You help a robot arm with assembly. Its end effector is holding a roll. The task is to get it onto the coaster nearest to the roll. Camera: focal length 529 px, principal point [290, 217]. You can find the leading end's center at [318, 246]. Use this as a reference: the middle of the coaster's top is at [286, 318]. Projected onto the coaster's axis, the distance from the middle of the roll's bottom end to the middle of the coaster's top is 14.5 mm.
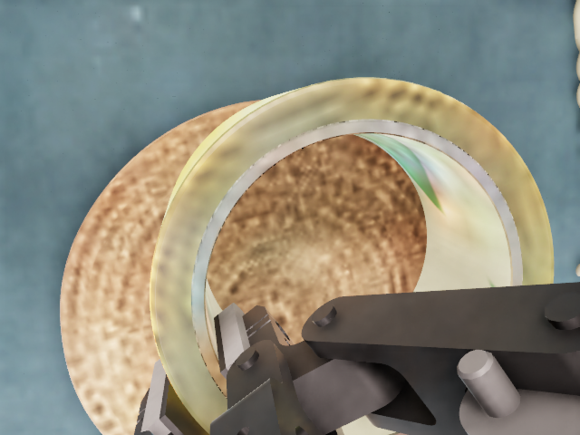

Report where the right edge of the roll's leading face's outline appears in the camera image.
[460, 240]
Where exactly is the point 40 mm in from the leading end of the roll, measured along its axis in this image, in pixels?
[353, 282]
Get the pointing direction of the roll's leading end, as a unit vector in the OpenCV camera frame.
[-0.17, -0.18, 0.97]
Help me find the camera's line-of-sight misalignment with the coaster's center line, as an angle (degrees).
22°
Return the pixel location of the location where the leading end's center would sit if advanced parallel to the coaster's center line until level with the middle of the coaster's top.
[309, 237]
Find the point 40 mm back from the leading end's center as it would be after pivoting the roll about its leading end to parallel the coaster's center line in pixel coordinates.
[351, 279]
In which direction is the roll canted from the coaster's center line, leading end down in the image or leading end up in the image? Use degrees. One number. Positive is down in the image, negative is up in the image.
-1
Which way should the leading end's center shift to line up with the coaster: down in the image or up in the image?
down
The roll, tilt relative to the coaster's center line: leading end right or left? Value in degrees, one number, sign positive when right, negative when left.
-1
